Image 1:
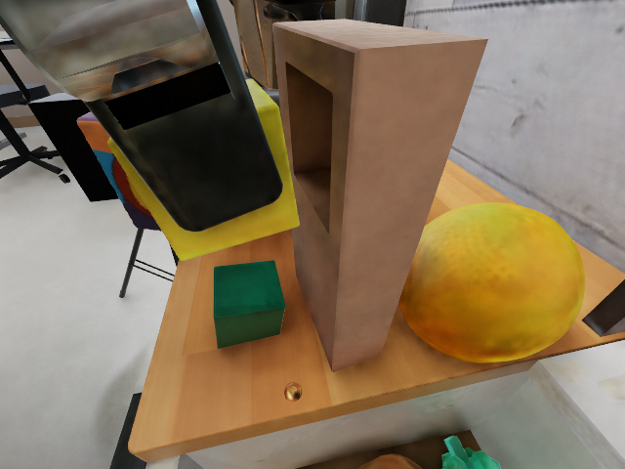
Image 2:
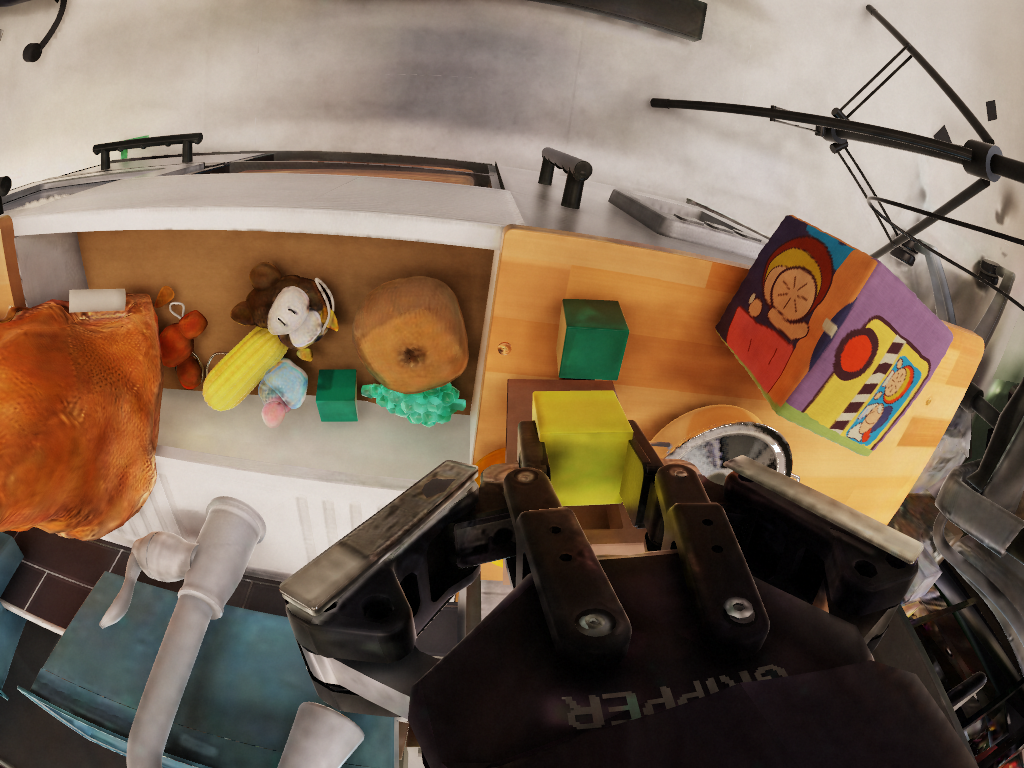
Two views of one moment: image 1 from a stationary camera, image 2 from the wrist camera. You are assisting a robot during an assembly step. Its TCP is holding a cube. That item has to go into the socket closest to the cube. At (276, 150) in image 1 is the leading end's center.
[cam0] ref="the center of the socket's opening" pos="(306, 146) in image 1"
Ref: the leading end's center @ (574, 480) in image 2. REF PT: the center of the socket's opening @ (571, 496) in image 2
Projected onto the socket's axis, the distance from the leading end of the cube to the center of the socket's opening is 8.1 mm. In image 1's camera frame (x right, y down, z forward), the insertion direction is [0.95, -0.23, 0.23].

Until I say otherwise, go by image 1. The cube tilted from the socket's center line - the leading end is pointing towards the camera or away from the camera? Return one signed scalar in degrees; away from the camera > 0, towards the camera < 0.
-1

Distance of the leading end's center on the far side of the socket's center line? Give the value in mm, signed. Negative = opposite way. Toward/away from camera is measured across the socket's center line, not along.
+0.2

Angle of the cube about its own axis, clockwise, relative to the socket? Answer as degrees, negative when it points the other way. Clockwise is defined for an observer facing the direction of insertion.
-2

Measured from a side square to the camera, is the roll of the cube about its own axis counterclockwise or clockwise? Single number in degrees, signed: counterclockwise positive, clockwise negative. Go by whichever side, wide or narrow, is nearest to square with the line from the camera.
-23

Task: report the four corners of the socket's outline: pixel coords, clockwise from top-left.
(285, 60), (333, 93), (329, 235), (293, 173)

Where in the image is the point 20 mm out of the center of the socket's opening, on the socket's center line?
(229, 159)

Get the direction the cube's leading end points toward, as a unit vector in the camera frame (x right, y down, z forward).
[0.94, -0.29, 0.18]

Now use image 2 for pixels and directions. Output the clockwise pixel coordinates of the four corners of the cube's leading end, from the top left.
(530, 459), (606, 457), (622, 504), (536, 507)

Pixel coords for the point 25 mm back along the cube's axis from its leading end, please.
(579, 421)

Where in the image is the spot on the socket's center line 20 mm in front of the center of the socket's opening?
(576, 455)

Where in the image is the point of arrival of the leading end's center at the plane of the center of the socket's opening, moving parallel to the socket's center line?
(572, 496)

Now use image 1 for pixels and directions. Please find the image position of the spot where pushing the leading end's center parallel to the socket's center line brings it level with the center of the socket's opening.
(306, 146)

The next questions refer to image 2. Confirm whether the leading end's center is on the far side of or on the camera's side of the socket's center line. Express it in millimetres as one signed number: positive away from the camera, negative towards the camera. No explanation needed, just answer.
-0.1
